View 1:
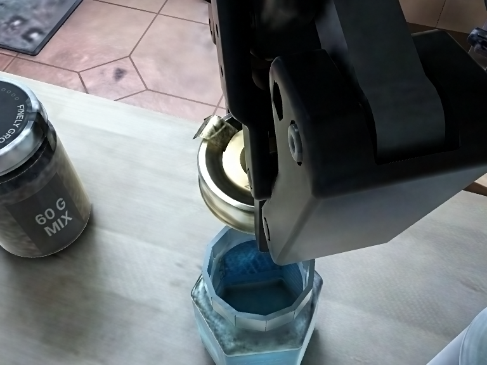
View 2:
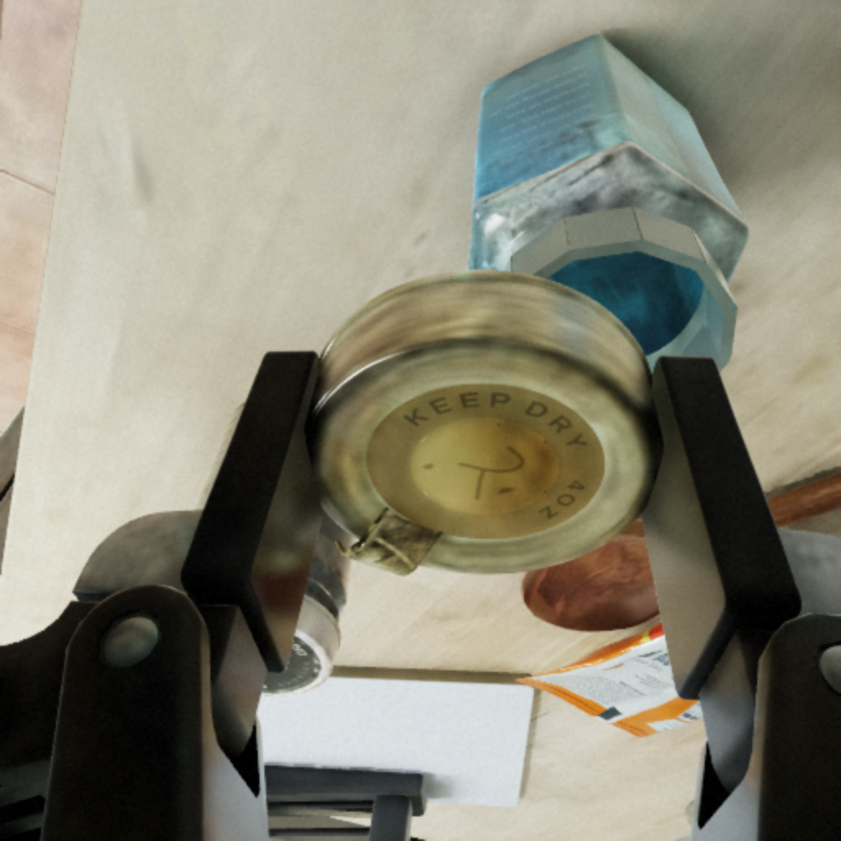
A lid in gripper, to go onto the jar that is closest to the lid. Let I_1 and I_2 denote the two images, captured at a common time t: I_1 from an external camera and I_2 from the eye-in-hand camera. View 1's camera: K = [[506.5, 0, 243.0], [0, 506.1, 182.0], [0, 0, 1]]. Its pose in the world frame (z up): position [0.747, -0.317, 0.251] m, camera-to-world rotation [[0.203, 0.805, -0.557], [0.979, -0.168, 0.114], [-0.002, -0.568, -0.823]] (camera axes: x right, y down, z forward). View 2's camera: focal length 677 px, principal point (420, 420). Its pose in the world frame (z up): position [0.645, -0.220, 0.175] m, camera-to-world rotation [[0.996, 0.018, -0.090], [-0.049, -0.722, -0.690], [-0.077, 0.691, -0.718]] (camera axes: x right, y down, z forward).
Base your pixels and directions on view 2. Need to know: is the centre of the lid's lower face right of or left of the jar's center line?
Left

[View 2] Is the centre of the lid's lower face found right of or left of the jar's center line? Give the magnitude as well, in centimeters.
2.11 cm left

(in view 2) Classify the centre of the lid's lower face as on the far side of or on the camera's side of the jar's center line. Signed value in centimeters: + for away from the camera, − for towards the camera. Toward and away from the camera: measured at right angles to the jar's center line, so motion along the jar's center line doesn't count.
-1.05

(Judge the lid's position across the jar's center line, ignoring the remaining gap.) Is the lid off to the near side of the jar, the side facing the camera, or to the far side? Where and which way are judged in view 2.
near
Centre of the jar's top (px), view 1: (258, 265)
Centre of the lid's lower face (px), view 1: (266, 176)
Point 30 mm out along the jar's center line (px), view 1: (260, 225)
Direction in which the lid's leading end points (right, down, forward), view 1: [0.02, 0.56, 0.83]
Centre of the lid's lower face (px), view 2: (479, 411)
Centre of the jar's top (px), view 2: (609, 349)
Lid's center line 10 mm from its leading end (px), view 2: (478, 462)
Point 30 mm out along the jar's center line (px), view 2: (634, 477)
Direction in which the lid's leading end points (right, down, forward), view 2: [0.07, -0.70, 0.71]
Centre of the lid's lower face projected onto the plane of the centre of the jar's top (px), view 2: (481, 315)
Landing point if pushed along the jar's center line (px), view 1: (263, 211)
